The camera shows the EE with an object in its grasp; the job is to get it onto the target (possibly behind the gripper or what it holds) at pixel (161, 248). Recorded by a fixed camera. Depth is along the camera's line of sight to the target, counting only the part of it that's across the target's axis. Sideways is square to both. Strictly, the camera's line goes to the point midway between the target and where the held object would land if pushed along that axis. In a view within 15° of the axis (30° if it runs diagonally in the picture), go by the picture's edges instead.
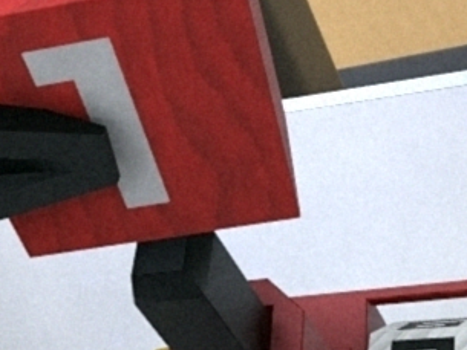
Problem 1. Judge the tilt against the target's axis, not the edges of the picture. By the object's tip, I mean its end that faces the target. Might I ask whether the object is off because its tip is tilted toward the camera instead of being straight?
No
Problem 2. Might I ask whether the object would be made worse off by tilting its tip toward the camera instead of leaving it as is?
No
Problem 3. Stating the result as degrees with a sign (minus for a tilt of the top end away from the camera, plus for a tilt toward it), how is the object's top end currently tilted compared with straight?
+8°
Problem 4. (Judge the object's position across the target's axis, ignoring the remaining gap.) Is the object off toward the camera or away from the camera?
away from the camera
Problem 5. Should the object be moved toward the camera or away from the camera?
toward the camera
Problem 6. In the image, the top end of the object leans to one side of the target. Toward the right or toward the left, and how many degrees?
Toward the right, 9°
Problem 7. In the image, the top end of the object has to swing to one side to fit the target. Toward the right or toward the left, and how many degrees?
Toward the left, 9°
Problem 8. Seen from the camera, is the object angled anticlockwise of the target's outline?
Yes
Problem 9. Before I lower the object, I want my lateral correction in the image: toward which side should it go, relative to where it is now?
The left.
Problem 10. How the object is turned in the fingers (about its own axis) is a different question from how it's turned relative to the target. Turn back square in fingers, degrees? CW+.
+13°
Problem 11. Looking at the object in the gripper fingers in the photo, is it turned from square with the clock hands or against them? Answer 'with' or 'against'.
against
